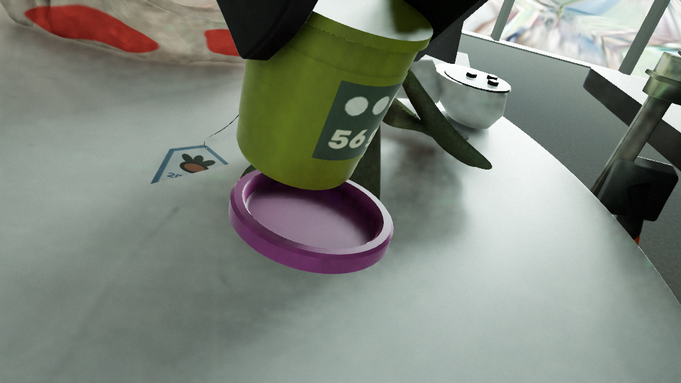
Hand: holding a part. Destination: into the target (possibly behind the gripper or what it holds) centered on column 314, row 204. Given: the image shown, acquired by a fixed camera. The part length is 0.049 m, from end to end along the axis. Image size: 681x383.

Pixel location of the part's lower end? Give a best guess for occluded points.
[295, 152]

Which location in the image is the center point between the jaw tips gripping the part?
[322, 38]

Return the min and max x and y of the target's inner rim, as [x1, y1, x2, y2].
[244, 169, 382, 247]

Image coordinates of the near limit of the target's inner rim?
[307, 244]

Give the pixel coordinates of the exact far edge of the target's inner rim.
[320, 173]

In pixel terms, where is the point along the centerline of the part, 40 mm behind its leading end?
[340, 30]

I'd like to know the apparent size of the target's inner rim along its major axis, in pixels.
141 px

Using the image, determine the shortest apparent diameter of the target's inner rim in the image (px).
71 px

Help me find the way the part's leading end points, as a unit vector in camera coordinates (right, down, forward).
[-0.34, 0.76, 0.56]

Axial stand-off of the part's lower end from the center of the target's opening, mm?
11.3 mm

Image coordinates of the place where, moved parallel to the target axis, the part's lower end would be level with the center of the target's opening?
[288, 183]

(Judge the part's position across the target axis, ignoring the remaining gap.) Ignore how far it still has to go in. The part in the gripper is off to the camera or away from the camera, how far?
Away from the camera, 8.8 mm.

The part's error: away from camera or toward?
Away from the camera.

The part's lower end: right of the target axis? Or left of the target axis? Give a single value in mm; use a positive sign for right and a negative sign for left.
-9.5

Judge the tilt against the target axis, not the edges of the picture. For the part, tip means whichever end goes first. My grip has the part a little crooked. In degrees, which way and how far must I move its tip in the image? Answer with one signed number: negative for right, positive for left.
-6°

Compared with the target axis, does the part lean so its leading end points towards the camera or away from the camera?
Away

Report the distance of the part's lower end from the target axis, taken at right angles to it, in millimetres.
12.9 mm
